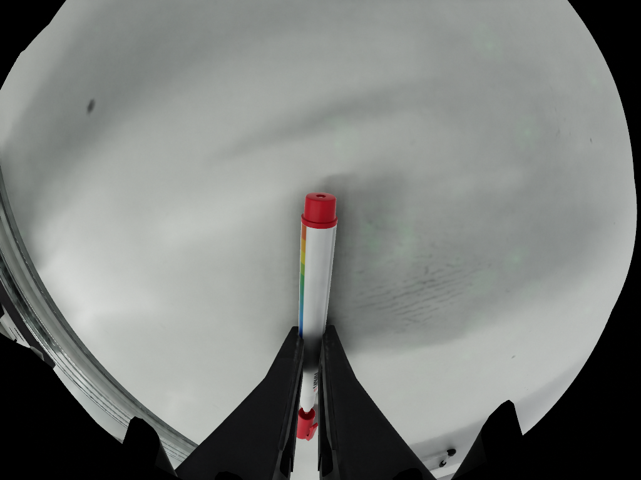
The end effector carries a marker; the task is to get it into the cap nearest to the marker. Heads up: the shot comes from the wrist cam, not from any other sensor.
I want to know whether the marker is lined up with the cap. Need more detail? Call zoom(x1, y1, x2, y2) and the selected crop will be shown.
zoom(270, 360, 370, 460)
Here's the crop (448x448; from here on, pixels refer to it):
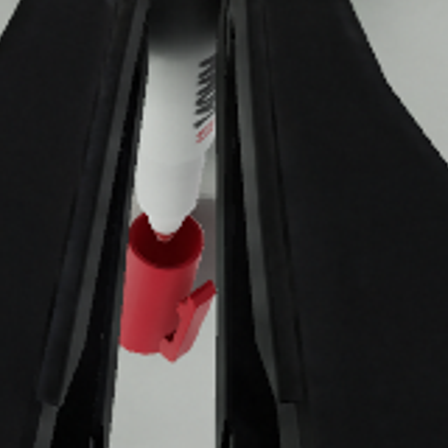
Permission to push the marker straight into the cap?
Not yet. Swing the marker's back end 4° right and 2° to the far side, pivoting on its leading end. Then guide it straight in.
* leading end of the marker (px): (164, 237)
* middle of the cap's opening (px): (166, 238)
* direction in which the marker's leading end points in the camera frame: [-0.06, 0.89, 0.45]
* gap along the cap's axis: 0.0009 m
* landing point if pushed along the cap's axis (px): (164, 240)
